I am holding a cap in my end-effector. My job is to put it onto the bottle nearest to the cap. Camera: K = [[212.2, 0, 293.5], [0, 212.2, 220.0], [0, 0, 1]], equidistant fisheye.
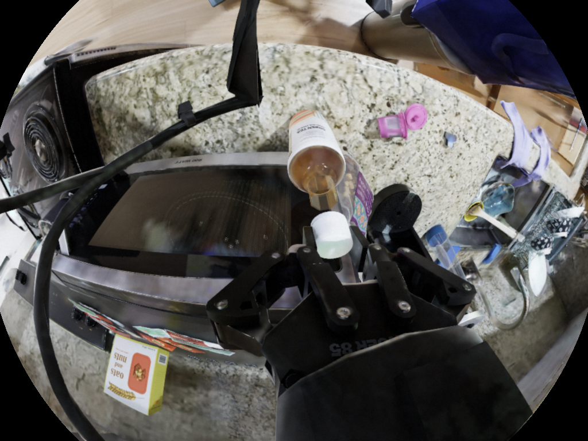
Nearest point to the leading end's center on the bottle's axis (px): (327, 217)
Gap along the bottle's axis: 23 mm
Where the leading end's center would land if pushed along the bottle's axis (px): (325, 206)
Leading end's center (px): (328, 224)
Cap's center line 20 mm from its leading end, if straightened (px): (332, 242)
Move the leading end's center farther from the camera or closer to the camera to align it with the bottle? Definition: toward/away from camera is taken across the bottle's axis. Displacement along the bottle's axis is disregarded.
Closer
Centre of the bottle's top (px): (323, 199)
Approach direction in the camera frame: [-0.02, -0.68, 0.73]
